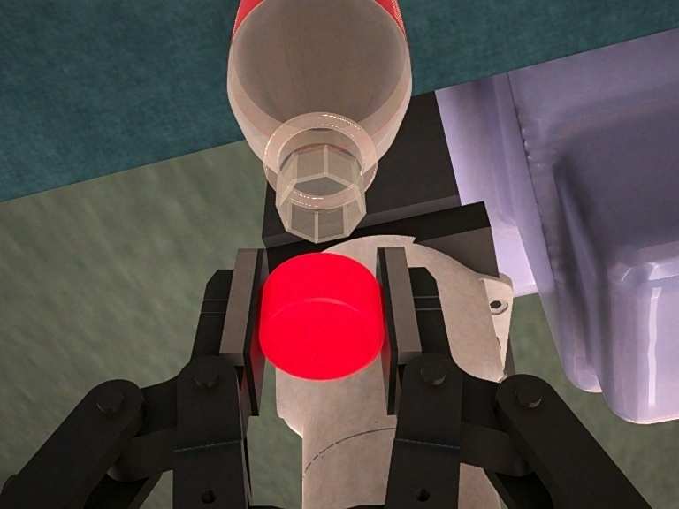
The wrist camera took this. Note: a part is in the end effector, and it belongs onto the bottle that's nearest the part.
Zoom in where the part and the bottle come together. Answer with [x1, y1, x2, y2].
[150, 150, 430, 430]
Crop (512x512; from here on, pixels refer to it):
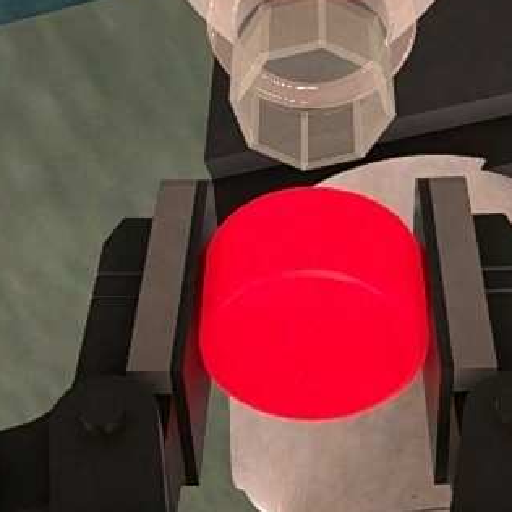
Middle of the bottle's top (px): (312, 107)
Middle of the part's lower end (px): (313, 262)
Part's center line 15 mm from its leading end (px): (314, 343)
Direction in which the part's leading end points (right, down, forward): [-0.02, -0.66, 0.75]
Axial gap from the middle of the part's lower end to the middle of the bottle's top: 22.4 mm
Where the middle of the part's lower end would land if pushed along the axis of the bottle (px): (314, 156)
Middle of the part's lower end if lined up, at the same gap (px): (312, 211)
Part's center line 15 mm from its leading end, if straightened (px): (313, 344)
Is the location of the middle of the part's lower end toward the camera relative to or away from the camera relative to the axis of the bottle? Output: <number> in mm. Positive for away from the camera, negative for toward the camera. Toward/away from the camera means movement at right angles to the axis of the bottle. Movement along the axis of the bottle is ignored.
+9.3
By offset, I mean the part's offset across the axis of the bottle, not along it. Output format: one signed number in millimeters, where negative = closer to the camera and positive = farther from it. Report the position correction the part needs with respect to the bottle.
-9.3
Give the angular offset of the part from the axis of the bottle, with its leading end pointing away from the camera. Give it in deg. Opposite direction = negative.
0
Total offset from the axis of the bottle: 9.3 mm
